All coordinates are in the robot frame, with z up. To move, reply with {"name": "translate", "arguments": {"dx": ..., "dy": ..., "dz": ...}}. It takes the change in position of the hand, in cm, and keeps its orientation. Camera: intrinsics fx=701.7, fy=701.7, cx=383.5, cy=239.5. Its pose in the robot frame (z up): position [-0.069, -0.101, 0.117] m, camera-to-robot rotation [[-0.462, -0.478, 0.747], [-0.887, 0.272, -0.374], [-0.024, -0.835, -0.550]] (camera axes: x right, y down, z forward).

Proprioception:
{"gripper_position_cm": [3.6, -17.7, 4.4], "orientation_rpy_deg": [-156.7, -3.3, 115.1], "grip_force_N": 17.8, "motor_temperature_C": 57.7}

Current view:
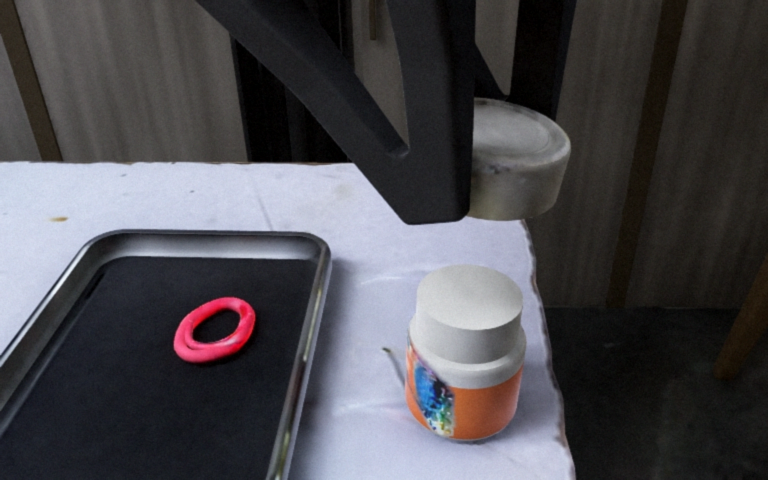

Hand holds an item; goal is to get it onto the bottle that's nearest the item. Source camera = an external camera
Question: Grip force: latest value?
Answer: 17.8 N

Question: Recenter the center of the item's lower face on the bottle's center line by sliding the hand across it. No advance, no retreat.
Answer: {"name": "translate", "arguments": {"dx": -0.1, "dy": 0.2, "dz": 0.0}}

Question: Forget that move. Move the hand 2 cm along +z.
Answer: {"name": "translate", "arguments": {"dx": 0.0, "dy": 0.0, "dz": 2.0}}
